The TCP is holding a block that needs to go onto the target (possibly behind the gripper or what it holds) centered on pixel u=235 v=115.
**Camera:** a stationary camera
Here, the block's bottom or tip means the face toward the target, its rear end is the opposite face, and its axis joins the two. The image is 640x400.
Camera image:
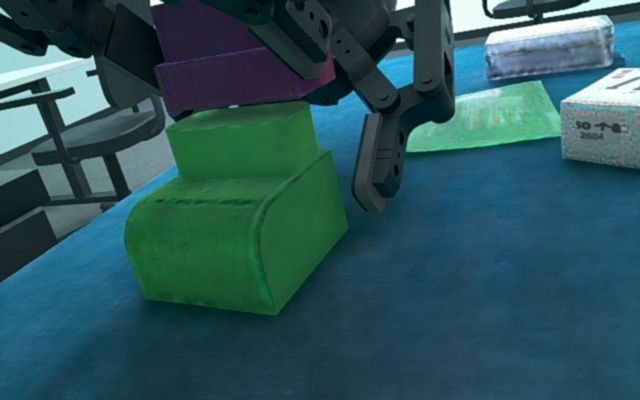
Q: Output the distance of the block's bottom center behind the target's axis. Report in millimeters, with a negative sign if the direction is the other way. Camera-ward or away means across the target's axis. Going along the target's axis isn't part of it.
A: +4
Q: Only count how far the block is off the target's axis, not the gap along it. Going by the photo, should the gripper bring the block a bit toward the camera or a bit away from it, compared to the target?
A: A bit toward the camera, 4 mm.
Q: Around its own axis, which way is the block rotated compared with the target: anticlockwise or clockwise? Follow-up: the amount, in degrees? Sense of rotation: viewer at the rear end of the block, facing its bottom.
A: 0°
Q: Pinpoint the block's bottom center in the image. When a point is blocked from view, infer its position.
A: [250, 96]
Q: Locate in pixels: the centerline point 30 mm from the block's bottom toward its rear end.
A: [230, 20]
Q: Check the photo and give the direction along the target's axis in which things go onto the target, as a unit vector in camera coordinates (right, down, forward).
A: [0.20, 0.90, 0.38]
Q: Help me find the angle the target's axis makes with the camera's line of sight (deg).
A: 78°
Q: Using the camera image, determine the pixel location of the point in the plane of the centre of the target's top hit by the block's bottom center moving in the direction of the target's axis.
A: [253, 109]
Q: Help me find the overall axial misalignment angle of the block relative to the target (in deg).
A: 0°
